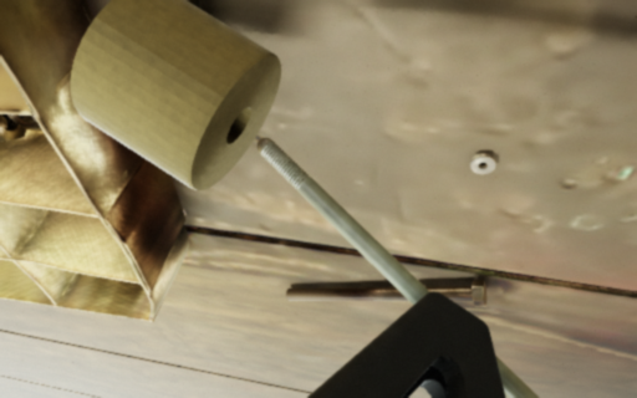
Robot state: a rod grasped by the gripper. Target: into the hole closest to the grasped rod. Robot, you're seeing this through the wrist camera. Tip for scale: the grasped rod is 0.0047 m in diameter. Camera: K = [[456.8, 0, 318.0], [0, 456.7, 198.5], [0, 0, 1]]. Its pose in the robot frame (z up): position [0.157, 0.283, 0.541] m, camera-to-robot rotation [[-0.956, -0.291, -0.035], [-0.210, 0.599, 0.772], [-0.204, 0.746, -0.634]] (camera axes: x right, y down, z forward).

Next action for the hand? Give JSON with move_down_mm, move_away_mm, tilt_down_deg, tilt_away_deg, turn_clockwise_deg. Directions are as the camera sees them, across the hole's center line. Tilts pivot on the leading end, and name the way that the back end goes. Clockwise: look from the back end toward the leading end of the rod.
{"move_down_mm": -0.5, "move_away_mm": -3.9, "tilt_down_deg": -11, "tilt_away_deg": 9, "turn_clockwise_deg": 0}
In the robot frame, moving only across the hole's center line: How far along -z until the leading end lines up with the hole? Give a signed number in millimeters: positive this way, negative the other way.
-2
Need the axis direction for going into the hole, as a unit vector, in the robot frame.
[0.96, -0.09, -0.27]
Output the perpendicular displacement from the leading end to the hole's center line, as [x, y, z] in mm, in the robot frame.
[0.3, -3.2, 2.2]
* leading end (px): (260, 141)
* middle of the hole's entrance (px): (239, 125)
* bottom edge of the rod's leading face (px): (254, 147)
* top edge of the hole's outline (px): (250, 107)
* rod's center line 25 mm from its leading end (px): (331, 210)
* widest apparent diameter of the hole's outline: 42 px
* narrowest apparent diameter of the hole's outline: 13 px
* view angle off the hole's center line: 73°
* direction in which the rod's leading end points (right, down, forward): [-0.70, -0.68, 0.22]
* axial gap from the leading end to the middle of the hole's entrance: 5 mm
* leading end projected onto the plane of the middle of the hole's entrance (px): (242, 129)
